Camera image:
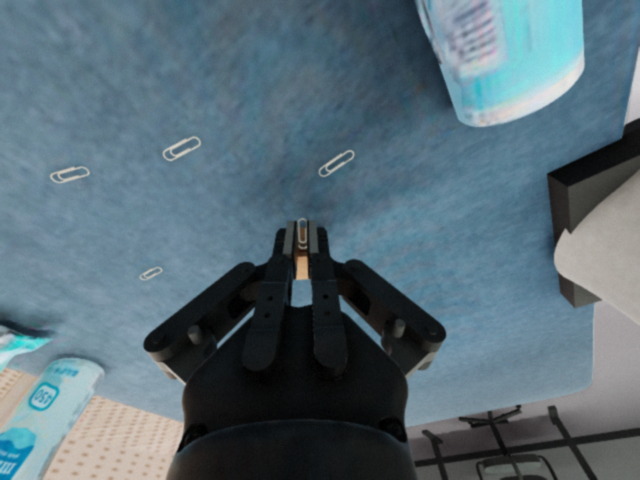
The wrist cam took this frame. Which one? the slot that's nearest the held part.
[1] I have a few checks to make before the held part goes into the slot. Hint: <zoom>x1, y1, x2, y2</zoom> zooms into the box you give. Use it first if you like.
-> <zoom>250, 200, 350, 300</zoom>
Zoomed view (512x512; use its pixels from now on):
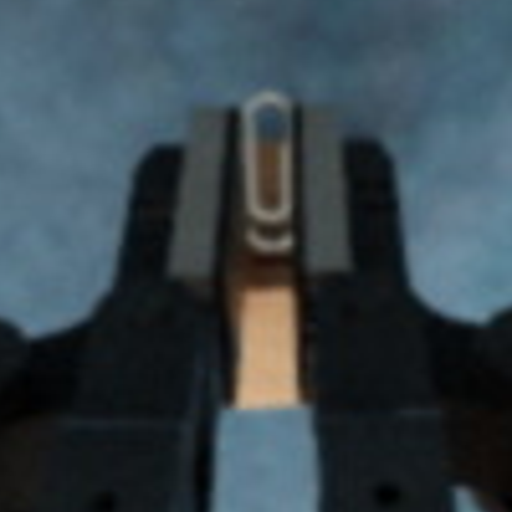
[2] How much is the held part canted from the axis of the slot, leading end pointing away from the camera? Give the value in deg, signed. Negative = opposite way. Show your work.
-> Leading end at [273, 249]
20 mm back along its center line: [267, 144]
If it were straight, that would be at [265, 142]
The difference has a component of 3.0 px toward the camera
At about 4.31 px/mm, that's 3.0 / 4.31 = 0.7 mm
Its rear end leans asin(0.7 / 20) = 2° that way, so its leading end points away from the camera
=> 2
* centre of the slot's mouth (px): [275, 260]
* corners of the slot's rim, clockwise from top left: [245, 257], [304, 254], [304, 264], [244, 267]
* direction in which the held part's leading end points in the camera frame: [0.00, 0.75, 0.66]
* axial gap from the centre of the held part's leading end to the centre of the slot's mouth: 0.2 mm
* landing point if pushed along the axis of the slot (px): [273, 250]
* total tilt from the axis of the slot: 2°
